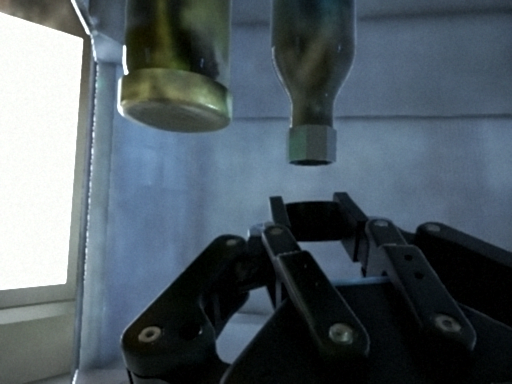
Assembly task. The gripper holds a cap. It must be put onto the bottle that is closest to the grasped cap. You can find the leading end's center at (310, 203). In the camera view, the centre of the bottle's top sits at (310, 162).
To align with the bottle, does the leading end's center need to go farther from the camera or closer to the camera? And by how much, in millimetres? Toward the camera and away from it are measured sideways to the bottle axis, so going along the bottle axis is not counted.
Hard to tell from this view: somewhere between 18.0 mm closer and 4.0 mm closer. I'd look again from closer, or from another side.
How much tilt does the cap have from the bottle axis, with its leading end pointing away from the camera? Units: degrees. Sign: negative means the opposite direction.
3.8
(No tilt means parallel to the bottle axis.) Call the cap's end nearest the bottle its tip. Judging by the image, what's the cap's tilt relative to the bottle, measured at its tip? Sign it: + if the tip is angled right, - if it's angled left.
-3.8°
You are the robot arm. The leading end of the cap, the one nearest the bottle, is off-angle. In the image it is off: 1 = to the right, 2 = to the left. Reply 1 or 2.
2
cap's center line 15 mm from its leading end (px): (311, 231)
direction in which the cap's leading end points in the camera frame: [-0.03, -0.99, 0.13]
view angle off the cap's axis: 85.3 degrees
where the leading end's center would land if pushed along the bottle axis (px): (310, 165)
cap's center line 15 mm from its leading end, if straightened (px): (310, 231)
